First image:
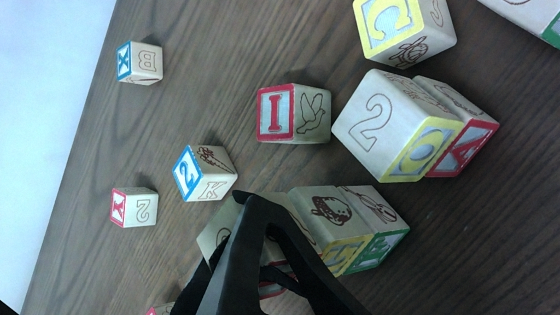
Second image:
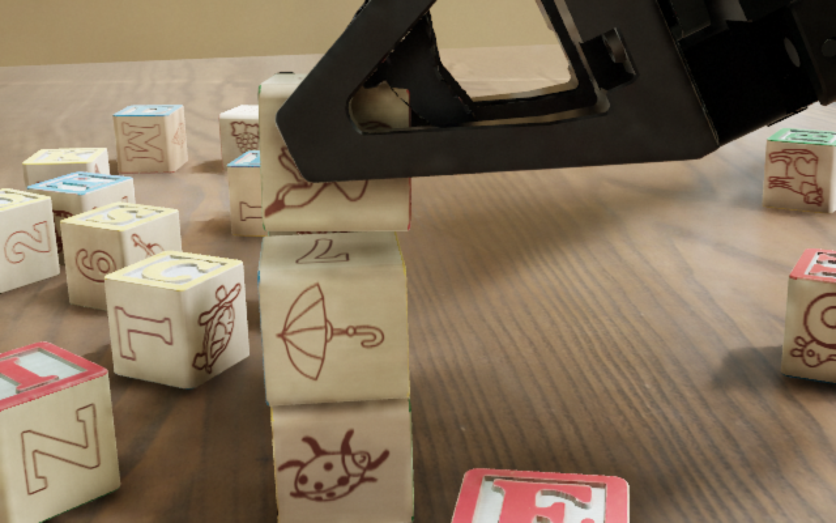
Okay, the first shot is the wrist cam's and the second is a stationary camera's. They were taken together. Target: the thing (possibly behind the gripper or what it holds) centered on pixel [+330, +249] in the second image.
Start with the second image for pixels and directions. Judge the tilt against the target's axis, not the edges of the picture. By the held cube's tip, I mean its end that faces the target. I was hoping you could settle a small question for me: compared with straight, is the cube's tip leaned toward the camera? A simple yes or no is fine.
Yes

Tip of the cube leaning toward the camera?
Yes

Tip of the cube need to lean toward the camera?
No

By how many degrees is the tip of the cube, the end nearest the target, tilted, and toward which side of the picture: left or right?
2° to the left

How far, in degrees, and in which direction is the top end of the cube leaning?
2° to the right

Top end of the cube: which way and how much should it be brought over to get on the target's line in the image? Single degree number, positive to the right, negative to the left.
-2°

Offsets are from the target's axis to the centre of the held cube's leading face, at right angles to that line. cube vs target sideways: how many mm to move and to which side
3 mm, left
